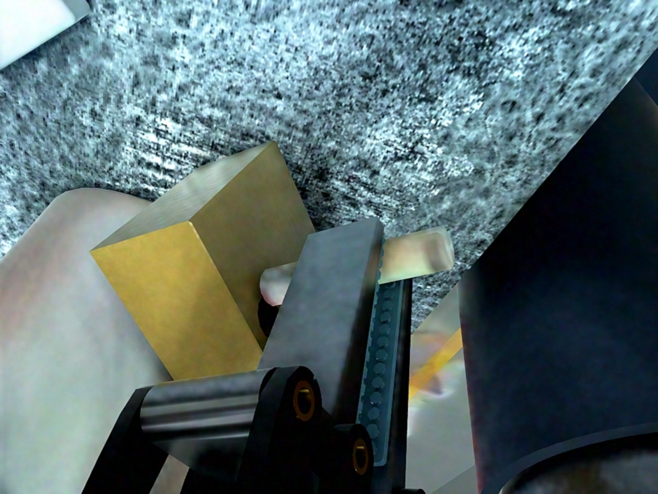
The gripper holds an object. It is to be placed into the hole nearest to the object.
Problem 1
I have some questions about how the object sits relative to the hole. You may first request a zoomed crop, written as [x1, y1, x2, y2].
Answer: [210, 200, 380, 370]
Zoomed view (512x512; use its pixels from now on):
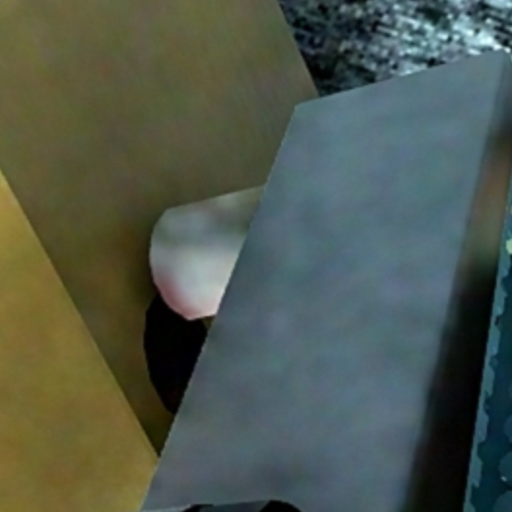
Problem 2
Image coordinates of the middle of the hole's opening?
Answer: (179,353)
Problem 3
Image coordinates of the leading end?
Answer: (177,265)
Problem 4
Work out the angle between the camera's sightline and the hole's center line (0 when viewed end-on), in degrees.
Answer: 61 degrees
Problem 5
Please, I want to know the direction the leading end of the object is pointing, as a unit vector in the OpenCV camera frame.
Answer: [-0.87, 0.22, 0.45]
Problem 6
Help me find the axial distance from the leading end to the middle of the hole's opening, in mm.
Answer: 2.0 mm
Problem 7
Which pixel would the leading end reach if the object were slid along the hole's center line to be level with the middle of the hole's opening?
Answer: (161,268)
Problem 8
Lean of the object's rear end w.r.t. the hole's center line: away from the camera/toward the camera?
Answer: Toward
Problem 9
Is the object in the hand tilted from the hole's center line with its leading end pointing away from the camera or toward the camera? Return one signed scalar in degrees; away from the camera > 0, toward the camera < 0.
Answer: 6
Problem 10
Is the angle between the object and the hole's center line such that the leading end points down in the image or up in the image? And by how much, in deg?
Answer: 0 degrees
